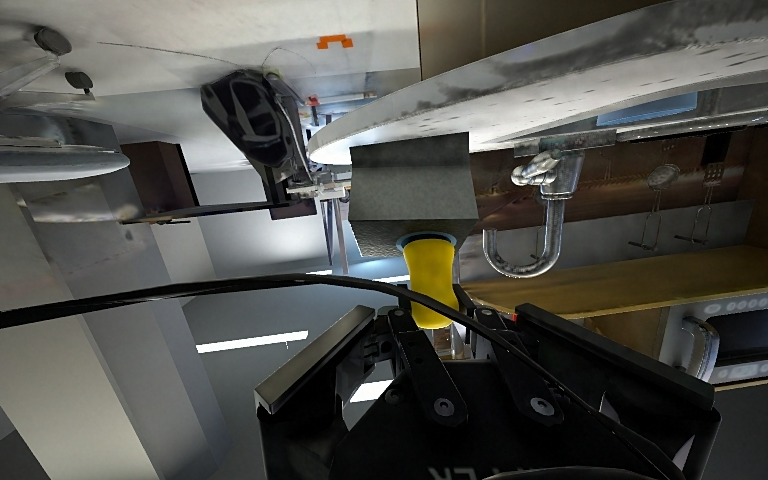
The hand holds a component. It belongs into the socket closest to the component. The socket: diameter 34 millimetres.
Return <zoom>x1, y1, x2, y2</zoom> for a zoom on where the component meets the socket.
<zoom>340, 190, 500, 350</zoom>
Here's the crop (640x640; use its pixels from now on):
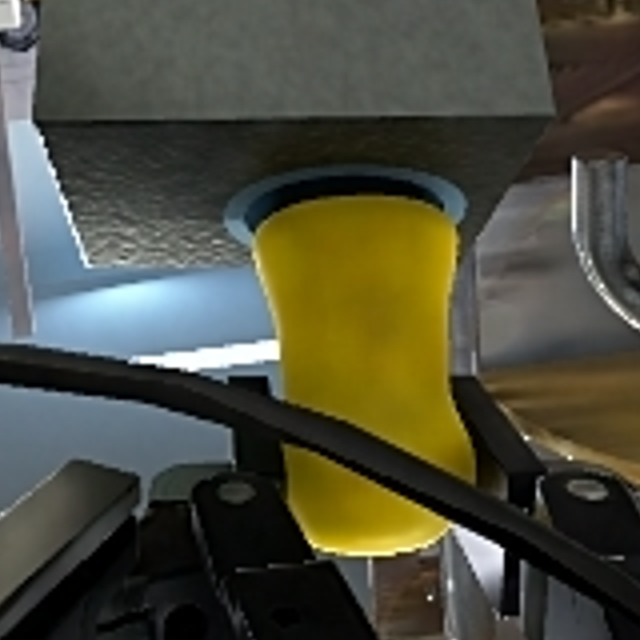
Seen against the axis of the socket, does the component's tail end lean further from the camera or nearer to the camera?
Further
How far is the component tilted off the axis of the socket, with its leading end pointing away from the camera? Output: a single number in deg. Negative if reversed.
-4
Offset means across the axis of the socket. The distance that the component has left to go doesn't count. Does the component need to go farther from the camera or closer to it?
Farther from the camera, by 3.7 mm.
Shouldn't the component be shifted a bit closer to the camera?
No
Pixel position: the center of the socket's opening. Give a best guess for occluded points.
(341, 217)
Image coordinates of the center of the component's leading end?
(351, 225)
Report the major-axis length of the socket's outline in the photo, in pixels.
200
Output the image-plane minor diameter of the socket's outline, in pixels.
77
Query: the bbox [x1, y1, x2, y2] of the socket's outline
[244, 175, 443, 253]
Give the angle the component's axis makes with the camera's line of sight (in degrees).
72
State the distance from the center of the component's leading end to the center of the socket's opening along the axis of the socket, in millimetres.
3.2
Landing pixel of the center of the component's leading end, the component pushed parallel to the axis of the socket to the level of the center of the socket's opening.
(350, 208)
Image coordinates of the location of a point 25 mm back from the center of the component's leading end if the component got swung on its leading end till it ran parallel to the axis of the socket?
(361, 372)
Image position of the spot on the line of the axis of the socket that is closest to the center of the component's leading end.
(342, 234)
